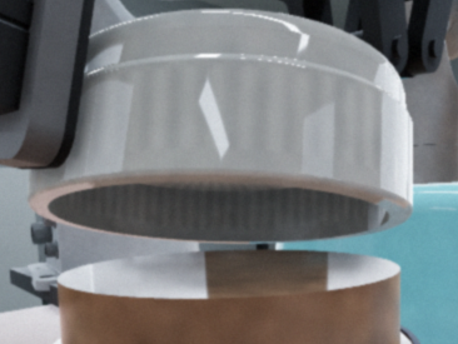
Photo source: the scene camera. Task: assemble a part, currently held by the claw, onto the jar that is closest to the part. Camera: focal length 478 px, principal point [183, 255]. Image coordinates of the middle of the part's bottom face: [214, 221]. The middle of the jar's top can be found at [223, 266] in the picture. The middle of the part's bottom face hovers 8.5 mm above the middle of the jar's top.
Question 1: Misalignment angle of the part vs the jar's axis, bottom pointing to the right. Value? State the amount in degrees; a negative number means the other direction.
-4
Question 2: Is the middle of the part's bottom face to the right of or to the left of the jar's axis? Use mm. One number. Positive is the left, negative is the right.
1
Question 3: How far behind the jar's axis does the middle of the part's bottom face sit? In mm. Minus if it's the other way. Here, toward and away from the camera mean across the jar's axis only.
3
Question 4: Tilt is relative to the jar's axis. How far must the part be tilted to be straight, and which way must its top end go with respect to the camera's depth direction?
12 degrees, top end toward the camera
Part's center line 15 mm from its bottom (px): [217, 147]
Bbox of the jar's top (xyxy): [57, 249, 401, 298]
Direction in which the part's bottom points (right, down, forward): [-0.04, 0.99, -0.09]
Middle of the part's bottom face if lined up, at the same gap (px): [221, 221]
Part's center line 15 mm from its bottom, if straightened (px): [211, 143]
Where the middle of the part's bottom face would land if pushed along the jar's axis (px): [216, 264]
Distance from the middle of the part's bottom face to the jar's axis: 3 mm
